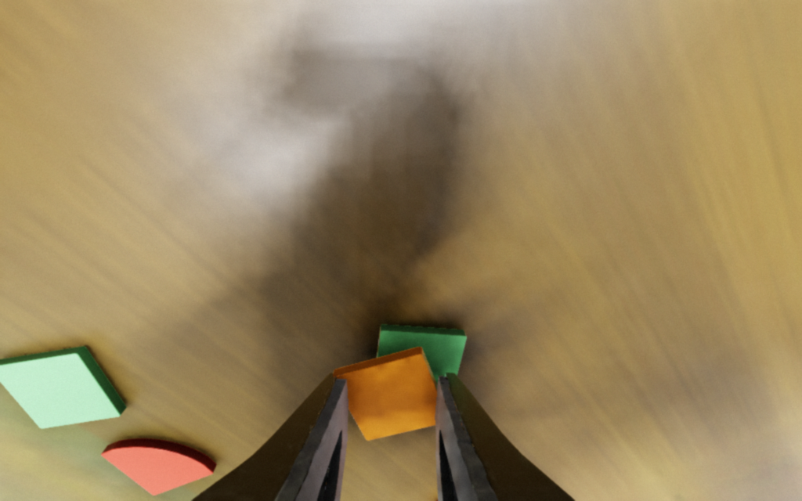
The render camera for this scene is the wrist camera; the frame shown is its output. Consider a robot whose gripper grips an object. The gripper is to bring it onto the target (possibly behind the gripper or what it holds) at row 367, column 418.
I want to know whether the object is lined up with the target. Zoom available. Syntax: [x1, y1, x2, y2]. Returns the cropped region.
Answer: [310, 271, 540, 501]
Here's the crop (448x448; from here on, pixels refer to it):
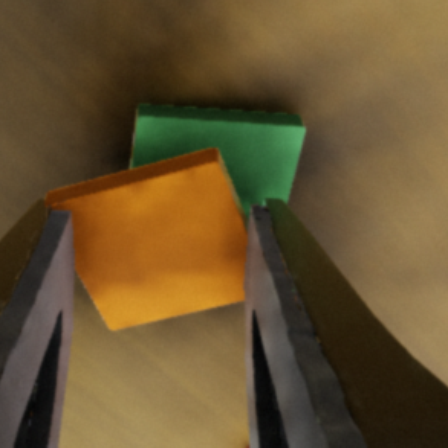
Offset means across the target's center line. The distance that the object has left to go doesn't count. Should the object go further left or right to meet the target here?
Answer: right
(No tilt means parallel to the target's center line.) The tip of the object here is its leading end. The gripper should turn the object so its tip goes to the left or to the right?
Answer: So the tip goes to the left.
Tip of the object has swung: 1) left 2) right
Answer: 2
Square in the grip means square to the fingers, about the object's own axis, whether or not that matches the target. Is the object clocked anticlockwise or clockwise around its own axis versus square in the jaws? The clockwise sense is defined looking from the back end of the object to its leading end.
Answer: Anticlockwise
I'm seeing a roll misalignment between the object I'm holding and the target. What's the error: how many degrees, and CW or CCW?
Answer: 27° CCW
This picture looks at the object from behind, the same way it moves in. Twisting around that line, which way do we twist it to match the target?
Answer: Clockwise.
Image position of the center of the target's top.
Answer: [210, 188]
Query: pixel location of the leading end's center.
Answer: [161, 234]
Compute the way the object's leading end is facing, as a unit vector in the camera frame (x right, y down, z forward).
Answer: [0.02, -0.41, 0.91]
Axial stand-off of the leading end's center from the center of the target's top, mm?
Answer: 8 mm
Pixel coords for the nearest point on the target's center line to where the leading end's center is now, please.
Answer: [216, 229]
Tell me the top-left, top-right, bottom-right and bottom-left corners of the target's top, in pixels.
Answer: [136, 116], [307, 127], [276, 251], [121, 244]
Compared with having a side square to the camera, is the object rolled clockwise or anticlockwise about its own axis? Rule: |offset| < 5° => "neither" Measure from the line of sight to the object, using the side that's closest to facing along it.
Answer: Anticlockwise
